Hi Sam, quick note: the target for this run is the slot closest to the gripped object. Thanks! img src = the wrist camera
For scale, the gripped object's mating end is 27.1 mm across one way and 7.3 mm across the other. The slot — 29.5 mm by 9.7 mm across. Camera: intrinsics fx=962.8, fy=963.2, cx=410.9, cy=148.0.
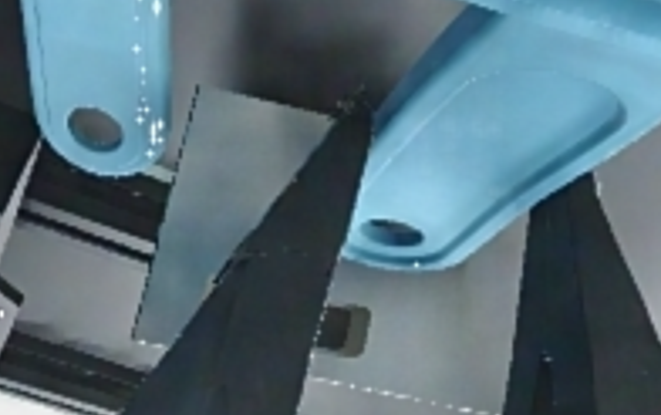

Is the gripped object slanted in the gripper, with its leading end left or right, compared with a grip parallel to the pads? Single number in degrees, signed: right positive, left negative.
-2
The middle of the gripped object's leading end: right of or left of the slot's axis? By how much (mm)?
13.8 mm right
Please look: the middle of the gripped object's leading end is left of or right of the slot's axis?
Right
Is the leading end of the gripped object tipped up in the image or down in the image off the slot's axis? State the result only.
Down
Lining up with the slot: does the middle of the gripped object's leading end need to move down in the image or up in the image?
Down
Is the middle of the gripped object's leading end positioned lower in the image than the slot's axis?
No
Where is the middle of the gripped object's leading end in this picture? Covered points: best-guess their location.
(366, 247)
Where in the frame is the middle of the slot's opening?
(285, 317)
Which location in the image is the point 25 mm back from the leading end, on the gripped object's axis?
(416, 202)
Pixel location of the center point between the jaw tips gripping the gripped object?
(470, 131)
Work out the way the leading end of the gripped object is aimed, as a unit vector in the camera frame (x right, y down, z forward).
[-0.35, 0.37, 0.86]
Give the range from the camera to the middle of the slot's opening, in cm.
17.2 cm
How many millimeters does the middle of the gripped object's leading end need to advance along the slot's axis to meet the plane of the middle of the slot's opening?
Unclear from nearly end-on: about 0 to 17 mm. A look from the side would settle it.
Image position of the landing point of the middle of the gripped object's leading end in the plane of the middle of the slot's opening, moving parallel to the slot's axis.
(365, 248)
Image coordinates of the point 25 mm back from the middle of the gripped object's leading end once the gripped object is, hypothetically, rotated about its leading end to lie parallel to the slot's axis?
(384, 236)
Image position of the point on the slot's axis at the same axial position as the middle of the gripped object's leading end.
(286, 317)
